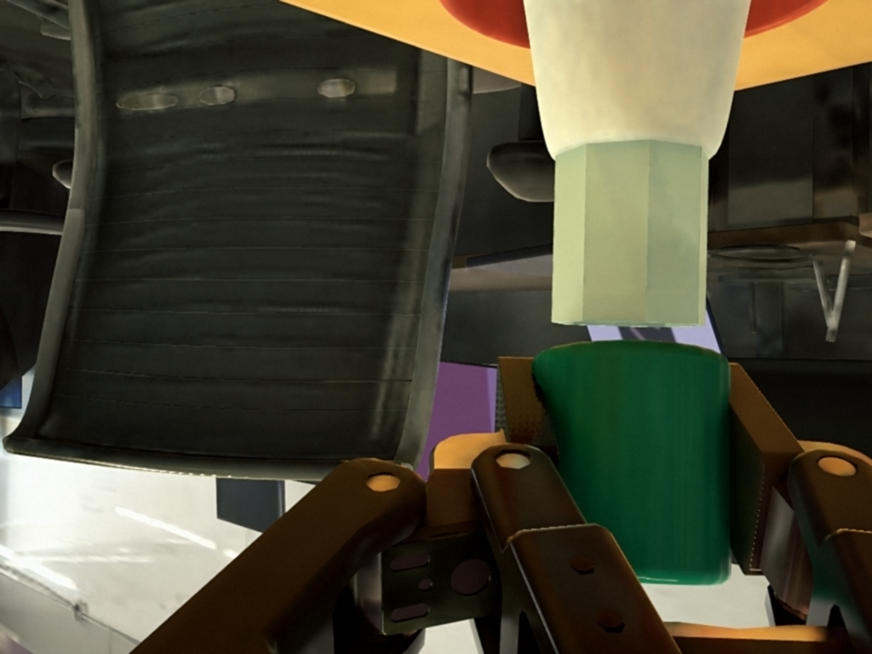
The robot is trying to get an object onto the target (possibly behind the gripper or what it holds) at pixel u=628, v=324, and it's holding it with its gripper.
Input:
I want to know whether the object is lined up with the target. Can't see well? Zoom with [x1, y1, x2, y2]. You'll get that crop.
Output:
[410, 220, 830, 640]
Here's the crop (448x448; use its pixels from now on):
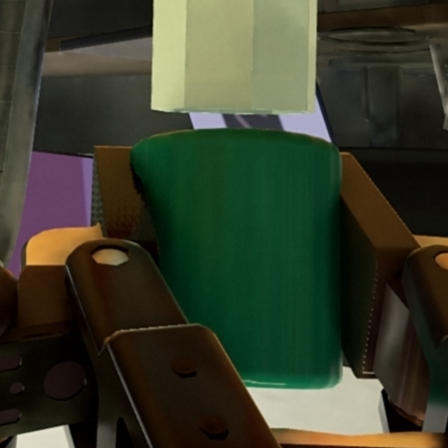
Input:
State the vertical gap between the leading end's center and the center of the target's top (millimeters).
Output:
6.4 mm
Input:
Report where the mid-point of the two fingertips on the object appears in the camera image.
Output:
[215, 199]
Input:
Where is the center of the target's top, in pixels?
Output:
[232, 111]
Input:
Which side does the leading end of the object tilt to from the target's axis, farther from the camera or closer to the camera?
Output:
farther
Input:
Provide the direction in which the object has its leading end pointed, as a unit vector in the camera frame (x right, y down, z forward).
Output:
[0.05, -0.97, 0.22]
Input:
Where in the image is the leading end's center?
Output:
[233, 147]
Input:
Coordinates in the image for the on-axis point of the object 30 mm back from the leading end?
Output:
[233, 329]
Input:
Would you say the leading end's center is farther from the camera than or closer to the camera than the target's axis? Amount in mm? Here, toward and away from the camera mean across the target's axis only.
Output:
Hard to tell from this view: somewhere between 23.0 mm closer and 2.0 mm closer. I'd look again from closer, or from another side.
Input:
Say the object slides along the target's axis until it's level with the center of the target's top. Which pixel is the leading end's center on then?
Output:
[233, 109]
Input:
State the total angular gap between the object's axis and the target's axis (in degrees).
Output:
11°
